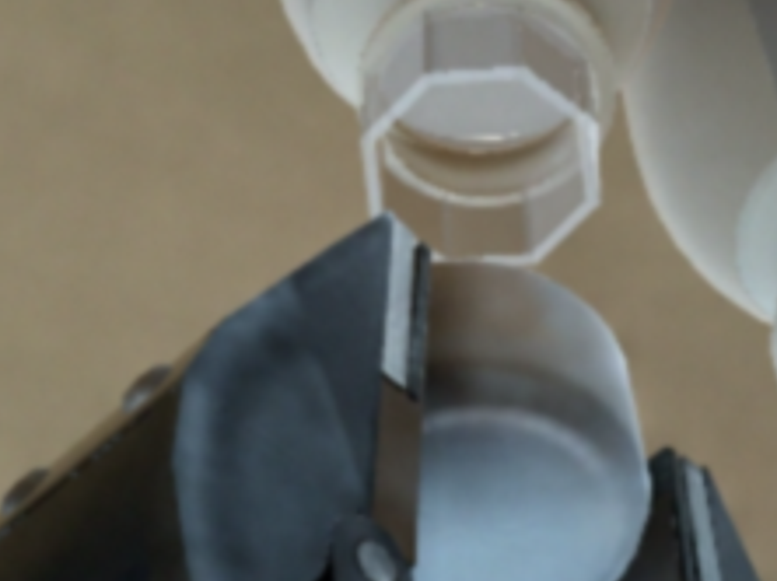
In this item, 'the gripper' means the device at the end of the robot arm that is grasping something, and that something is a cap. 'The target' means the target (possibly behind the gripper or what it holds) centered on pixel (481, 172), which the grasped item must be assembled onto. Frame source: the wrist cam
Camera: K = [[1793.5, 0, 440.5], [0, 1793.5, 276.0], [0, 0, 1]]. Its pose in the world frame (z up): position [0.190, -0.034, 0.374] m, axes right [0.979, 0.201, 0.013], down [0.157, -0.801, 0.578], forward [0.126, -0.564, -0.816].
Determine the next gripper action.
Tilt the cap's rear end 3° left, pivoting on its leading end. Move the cap 3.4 mm right and 5.4 mm to the near side. Then guide it straight on.
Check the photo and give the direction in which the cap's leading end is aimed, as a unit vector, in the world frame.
[-0.04, -0.04, -1.00]
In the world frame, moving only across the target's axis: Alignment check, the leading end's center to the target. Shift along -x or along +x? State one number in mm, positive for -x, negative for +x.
-2.0
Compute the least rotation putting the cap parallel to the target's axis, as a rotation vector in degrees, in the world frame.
[2, -2, 0]
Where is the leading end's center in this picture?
[457, 400]
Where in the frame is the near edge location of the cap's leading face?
[449, 256]
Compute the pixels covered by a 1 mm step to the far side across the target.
7.9
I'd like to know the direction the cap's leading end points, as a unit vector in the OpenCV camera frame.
[-0.06, -0.55, 0.83]
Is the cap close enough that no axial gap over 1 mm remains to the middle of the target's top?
No
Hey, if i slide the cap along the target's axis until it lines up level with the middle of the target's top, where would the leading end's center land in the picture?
[451, 215]
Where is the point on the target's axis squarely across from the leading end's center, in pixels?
[492, 353]
